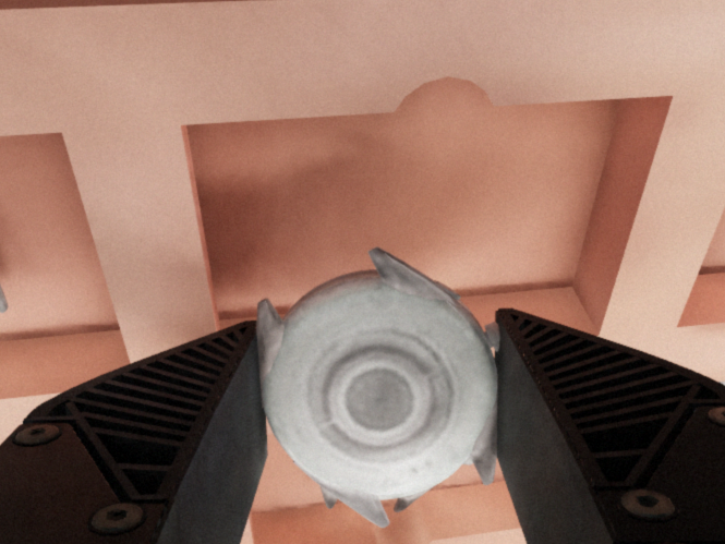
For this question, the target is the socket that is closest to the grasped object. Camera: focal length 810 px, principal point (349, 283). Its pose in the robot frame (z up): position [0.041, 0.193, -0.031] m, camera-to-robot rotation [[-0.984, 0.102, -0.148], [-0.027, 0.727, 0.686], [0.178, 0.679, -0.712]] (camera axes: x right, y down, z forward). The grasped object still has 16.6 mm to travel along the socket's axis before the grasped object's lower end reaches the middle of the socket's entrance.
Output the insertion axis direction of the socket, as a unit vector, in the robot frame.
[0.00, 0.00, -1.00]
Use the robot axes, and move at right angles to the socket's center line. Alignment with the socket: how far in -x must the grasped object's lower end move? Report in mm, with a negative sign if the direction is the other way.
12
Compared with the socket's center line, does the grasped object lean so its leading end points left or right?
right
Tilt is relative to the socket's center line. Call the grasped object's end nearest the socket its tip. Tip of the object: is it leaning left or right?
Right.
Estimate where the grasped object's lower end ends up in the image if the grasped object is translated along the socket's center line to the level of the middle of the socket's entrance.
(361, 312)
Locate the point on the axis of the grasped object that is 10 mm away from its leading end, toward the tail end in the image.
(379, 399)
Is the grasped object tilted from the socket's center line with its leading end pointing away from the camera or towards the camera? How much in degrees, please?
29 deg away
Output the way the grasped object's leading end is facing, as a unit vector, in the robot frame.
[-0.20, 0.44, -0.88]
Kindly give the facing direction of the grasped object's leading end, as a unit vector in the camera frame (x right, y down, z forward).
[0.02, -0.29, 0.96]
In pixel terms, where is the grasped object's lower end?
(378, 375)
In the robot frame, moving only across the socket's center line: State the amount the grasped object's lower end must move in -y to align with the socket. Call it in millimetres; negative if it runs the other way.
15
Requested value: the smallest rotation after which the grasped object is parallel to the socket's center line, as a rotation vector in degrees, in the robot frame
[-26, -12, 0]
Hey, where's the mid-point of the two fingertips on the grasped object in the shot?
(378, 379)
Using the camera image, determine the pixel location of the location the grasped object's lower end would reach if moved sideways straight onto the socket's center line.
(449, 310)
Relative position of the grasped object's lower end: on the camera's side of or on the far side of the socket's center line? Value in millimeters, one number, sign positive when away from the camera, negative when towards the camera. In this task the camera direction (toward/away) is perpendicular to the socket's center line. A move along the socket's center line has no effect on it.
11
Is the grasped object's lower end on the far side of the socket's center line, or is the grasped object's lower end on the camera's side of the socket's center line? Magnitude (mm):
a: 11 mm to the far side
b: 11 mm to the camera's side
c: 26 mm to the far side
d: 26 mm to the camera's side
a
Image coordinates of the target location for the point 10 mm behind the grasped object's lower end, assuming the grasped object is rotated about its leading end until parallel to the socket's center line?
(390, 419)
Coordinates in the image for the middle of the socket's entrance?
(426, 248)
